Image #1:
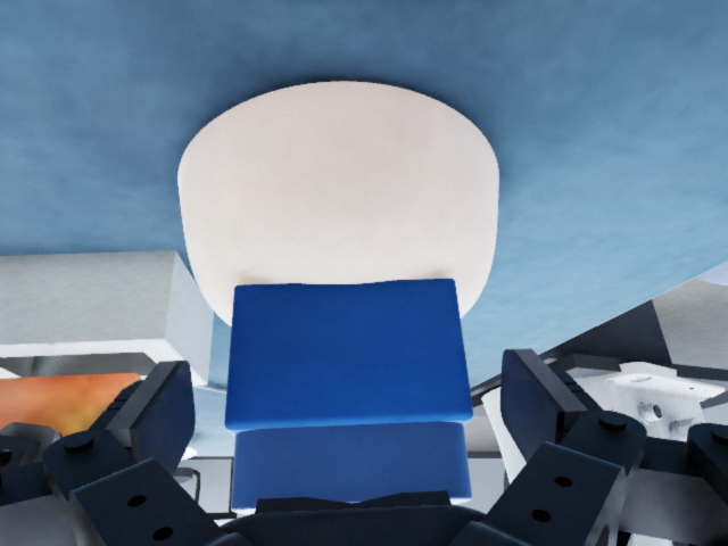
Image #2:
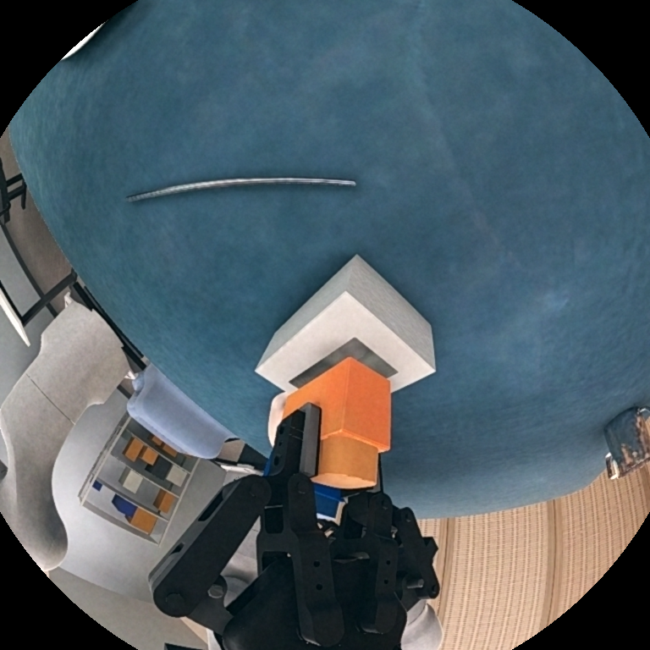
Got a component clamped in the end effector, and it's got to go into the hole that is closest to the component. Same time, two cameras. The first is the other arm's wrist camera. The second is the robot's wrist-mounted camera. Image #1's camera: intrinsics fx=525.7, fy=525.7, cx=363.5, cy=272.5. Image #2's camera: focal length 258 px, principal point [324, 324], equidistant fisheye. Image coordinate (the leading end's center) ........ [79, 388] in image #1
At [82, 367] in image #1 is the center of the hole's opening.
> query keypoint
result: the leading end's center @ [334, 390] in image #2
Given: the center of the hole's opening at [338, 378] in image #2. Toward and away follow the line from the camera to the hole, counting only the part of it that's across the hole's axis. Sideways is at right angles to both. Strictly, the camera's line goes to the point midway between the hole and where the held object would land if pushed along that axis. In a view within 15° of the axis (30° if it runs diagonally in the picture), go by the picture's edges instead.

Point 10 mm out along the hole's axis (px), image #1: [78, 389]
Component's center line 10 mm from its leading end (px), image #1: [73, 410]
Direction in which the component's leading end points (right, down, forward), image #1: [-0.04, -0.84, 0.54]
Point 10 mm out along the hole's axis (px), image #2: [335, 391]
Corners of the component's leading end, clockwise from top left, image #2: [286, 396], [349, 356], [391, 381], [323, 413]
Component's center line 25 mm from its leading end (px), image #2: [328, 428]
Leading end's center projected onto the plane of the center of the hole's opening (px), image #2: [337, 378]
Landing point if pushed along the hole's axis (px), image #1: [83, 367]
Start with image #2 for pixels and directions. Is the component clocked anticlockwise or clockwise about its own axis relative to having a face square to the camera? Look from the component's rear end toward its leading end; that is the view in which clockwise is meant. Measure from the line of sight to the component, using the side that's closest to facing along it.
Clockwise
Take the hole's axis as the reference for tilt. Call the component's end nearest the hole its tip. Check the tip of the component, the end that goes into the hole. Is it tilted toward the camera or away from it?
Toward the camera
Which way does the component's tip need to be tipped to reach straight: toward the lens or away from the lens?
Away from the lens, by 2.9°.
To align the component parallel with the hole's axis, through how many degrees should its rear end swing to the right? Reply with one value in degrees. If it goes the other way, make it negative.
-5.4
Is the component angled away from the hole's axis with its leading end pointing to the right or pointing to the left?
Left
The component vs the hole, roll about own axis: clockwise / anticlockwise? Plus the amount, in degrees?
Anticlockwise, 1.0 degrees
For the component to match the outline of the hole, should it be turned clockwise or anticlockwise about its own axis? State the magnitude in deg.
Clockwise, 1.0 degrees
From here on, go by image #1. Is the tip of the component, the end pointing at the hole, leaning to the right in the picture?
Yes
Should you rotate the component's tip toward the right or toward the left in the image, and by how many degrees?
Toward the left, 3.2°
